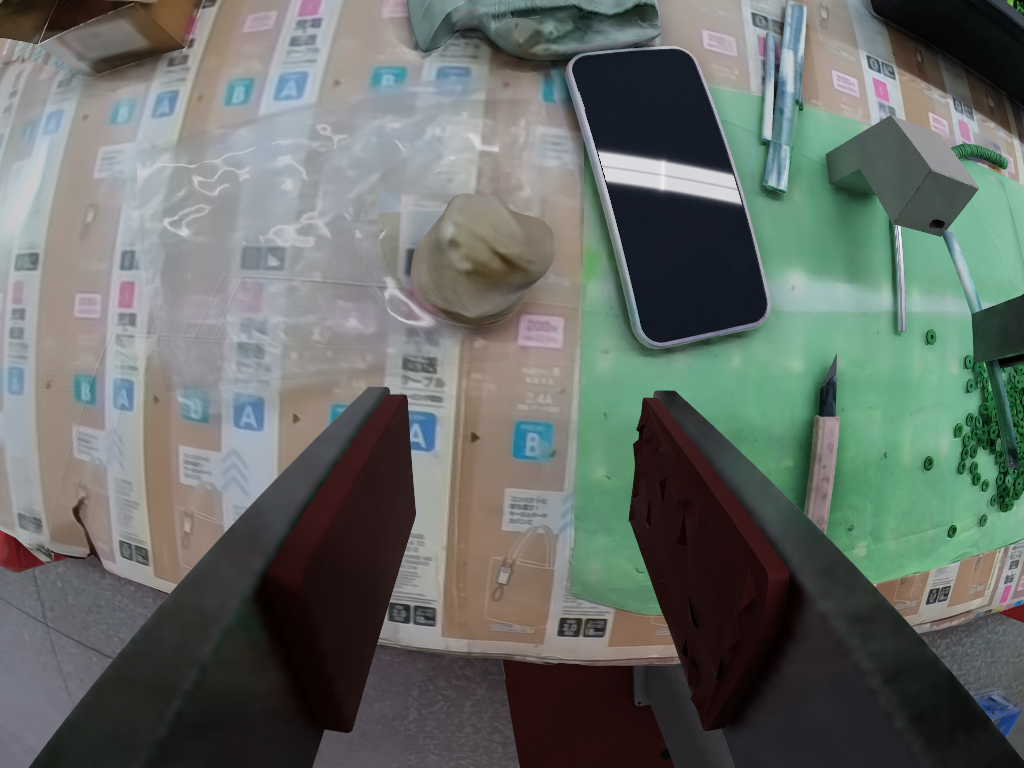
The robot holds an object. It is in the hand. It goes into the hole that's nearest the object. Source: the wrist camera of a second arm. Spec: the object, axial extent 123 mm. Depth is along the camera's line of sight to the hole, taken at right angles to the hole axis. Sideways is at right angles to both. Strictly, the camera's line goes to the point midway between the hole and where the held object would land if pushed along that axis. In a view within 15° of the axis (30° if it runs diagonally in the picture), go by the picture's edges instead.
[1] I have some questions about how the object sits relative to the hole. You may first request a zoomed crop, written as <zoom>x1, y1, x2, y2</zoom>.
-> <zoom>910, 190, 1010, 290</zoom>
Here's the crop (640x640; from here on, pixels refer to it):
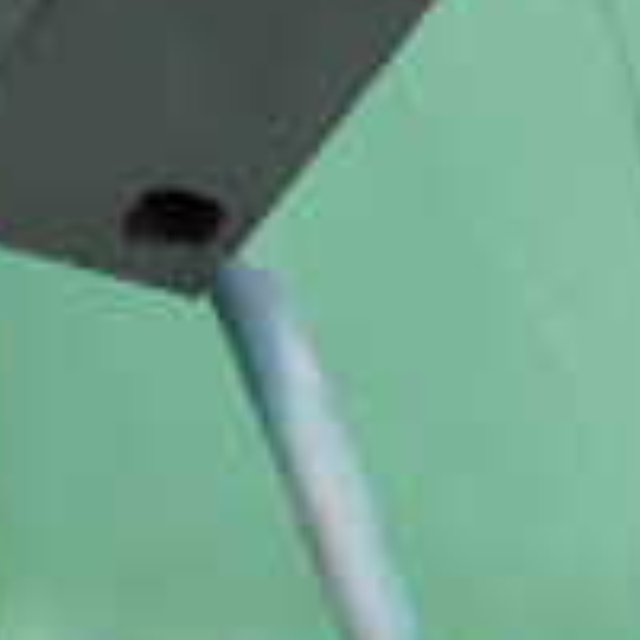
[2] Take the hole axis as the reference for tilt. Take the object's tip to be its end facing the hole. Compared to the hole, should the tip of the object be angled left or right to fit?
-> Left.
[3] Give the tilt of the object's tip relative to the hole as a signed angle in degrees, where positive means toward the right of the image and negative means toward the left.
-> +6°
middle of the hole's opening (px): (173, 221)
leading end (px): (240, 277)
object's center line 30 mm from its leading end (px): (357, 576)
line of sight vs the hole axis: 57°
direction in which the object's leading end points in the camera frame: [0.14, -0.90, 0.41]
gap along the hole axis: 6.2 mm
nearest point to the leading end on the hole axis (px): (205, 278)
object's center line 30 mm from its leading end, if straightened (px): (399, 572)
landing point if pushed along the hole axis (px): (207, 221)
